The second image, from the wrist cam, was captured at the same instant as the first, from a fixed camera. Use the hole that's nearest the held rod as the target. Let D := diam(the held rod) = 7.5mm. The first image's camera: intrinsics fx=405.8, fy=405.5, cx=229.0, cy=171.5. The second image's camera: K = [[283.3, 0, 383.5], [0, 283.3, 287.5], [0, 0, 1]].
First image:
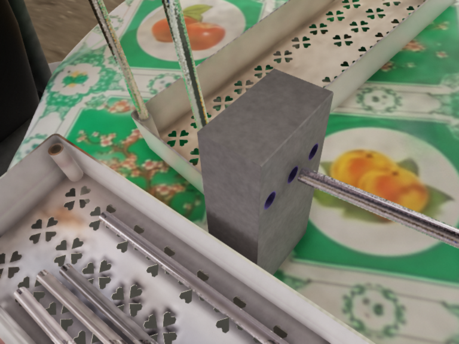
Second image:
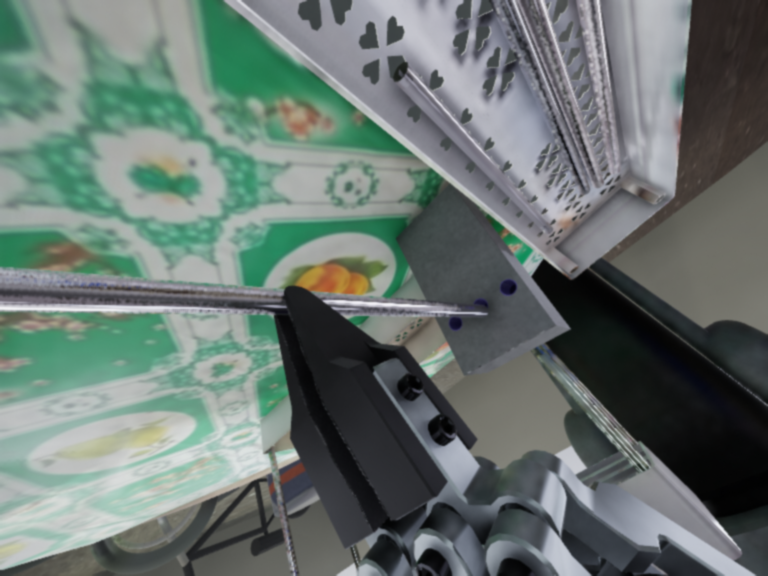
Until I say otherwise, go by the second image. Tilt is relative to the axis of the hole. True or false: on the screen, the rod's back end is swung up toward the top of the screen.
False
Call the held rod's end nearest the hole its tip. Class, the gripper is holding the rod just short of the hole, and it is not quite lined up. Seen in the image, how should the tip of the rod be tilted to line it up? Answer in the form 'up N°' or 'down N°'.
down 5°
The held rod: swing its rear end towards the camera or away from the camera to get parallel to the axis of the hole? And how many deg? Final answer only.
0 degrees
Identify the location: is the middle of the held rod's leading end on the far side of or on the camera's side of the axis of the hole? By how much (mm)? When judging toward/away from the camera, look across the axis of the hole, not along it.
camera's side, 4 mm
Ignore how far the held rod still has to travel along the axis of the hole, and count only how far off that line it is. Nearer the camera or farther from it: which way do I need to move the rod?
Farther from it.
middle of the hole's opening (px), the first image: (292, 174)
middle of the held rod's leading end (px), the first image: (301, 173)
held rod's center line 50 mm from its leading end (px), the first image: (407, 217)
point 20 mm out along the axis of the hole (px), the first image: (329, 193)
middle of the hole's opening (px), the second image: (480, 306)
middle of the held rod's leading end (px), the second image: (481, 311)
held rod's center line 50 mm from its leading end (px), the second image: (432, 308)
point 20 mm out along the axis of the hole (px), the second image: (464, 302)
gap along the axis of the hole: 5 mm
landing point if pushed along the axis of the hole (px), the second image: (485, 311)
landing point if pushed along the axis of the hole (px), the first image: (292, 169)
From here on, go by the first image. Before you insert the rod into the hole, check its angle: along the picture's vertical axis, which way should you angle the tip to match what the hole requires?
Up
